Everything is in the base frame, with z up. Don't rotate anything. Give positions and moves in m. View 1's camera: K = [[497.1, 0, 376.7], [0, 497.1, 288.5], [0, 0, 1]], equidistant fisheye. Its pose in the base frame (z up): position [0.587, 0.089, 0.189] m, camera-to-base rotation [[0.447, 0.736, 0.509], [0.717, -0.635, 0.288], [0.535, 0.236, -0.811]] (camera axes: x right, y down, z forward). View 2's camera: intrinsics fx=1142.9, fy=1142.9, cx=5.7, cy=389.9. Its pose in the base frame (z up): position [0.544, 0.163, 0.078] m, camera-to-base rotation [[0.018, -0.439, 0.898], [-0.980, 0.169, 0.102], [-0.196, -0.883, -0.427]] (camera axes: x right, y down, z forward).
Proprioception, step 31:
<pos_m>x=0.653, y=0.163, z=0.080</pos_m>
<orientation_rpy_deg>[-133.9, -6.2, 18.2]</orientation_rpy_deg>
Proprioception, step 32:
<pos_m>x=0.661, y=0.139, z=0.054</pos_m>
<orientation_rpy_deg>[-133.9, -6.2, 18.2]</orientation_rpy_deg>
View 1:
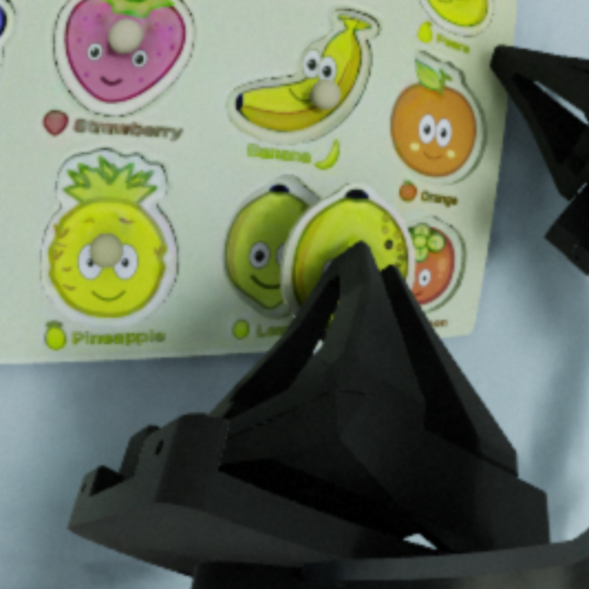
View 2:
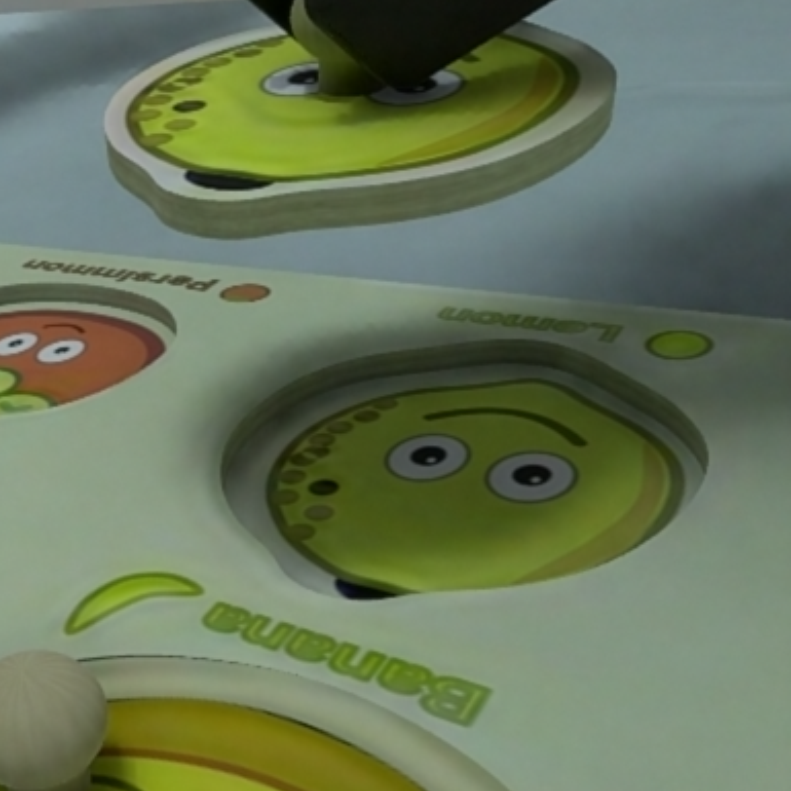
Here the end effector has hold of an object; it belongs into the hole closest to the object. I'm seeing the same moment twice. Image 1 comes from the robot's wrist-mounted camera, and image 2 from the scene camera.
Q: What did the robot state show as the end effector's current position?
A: x=0.661, y=0.139, z=0.054
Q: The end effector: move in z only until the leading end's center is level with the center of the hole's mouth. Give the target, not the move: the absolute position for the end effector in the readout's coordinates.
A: x=0.661, y=0.139, z=0.016
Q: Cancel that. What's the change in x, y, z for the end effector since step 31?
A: x=0.008, y=-0.024, z=-0.026
